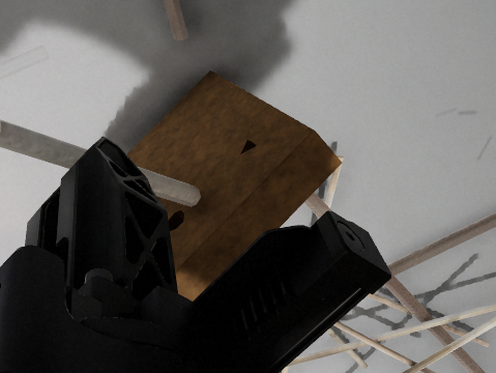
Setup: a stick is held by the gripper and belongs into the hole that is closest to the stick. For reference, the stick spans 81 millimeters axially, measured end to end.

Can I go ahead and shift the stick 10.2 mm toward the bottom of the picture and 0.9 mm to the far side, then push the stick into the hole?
Not yet. Tilt the stick's rear end 18° toward the top of the picture and 17° to the far side, pivoting on its leading end. Then make that move, and guide it straight in.
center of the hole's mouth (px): x=175, y=220
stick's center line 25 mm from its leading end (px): x=142, y=180
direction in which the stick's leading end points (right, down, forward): [0.69, 0.33, 0.65]
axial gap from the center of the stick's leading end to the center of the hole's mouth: 1.9 mm
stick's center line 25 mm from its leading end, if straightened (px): x=146, y=151
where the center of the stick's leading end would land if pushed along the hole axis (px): x=196, y=199
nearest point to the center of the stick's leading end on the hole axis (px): x=171, y=217
